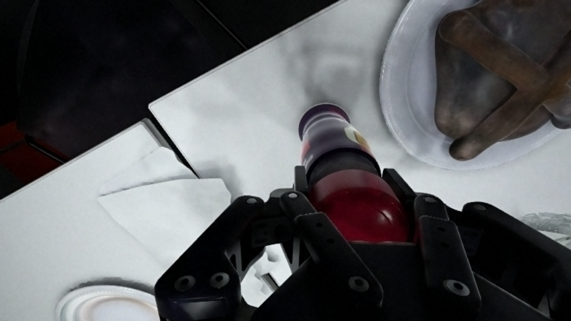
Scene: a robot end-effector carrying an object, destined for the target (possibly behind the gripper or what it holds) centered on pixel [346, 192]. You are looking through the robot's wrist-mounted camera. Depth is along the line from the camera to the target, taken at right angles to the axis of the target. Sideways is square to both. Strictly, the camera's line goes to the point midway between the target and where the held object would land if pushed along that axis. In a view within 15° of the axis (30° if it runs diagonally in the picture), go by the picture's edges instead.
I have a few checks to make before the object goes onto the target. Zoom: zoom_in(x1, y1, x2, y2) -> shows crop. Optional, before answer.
zoom_in(250, 130, 400, 280)
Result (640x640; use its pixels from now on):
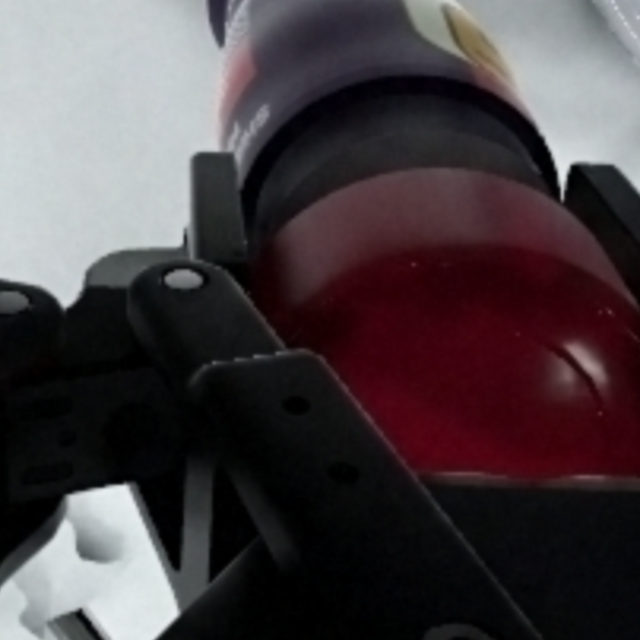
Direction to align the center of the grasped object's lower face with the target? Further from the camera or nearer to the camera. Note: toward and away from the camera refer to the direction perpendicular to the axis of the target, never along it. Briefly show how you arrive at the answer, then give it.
Leading end at (422, 346), target at (412, 265)
Gap along the axis ≈ 13.8 mm
Pushed straight on, it lands at (402, 284)
Its miss has a component of 15.4 px further from the camera
Scale that way ≈ 5.93 px/mm
Offset = 15.4 / 5.93 = 2.6 mm
So: nearer
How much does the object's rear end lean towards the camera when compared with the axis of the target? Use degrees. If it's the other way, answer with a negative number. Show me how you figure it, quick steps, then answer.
Leading end at (422, 346)
20 mm back along its center line: (454, 443)
If it were straight, that would be at (459, 455)
The difference has a component of 12.6 px nearer to the camera
At about 6.7 px/mm, that's 12.6 / 6.7 = 1.9 mm
Its rear end leans asin(1.9 / 20) = 5° that way, so its leading end points further from the camera
So: 5
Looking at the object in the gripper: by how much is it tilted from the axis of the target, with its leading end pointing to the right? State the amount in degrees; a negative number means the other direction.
0
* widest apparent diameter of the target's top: 309 px
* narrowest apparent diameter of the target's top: 248 px
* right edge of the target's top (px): (564, 218)
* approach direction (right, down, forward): [0.00, -0.45, 0.89]
